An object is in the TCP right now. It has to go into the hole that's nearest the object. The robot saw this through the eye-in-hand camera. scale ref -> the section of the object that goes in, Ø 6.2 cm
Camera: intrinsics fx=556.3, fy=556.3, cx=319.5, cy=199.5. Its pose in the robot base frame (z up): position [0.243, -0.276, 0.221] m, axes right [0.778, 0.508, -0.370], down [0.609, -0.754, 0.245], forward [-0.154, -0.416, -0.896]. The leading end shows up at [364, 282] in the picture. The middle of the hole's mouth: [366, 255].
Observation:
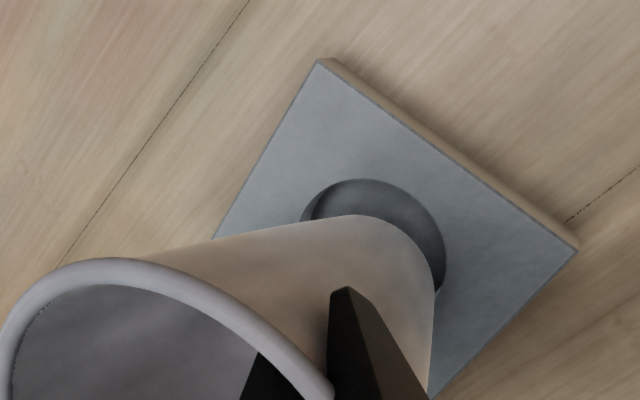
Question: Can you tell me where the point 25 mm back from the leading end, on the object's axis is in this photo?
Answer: [339, 309]
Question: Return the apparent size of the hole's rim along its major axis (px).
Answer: 158
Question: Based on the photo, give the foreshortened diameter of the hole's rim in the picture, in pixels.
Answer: 140
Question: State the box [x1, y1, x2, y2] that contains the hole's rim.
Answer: [295, 178, 446, 327]
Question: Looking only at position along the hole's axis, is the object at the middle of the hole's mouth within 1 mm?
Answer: No
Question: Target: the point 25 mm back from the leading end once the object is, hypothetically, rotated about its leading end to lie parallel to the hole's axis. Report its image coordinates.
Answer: [343, 309]
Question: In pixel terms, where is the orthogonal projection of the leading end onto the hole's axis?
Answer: [361, 261]
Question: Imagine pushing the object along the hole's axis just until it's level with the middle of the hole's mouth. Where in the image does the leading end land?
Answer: [369, 276]
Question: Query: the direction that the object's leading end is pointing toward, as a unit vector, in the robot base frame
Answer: [0.04, 0.04, -1.00]
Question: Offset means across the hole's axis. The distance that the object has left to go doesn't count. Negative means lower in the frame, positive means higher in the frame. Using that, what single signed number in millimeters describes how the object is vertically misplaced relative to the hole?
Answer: -9 mm
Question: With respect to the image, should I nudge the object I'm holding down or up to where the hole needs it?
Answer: up
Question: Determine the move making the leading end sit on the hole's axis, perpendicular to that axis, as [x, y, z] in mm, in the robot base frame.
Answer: [-6.0, 6.6, 0.0]
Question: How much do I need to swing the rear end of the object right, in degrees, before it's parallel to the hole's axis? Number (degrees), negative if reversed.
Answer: 3.3
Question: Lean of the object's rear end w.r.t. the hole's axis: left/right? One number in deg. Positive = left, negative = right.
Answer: 3.3
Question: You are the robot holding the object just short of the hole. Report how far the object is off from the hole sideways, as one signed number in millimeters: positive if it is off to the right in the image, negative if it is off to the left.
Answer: +1 mm
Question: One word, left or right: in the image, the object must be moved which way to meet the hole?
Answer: left
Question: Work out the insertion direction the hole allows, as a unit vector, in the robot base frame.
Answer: [0.00, 0.00, -1.00]
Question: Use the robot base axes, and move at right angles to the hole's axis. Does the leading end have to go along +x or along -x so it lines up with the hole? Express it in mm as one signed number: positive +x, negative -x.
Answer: -6
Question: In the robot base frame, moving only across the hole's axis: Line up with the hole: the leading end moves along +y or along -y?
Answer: +y
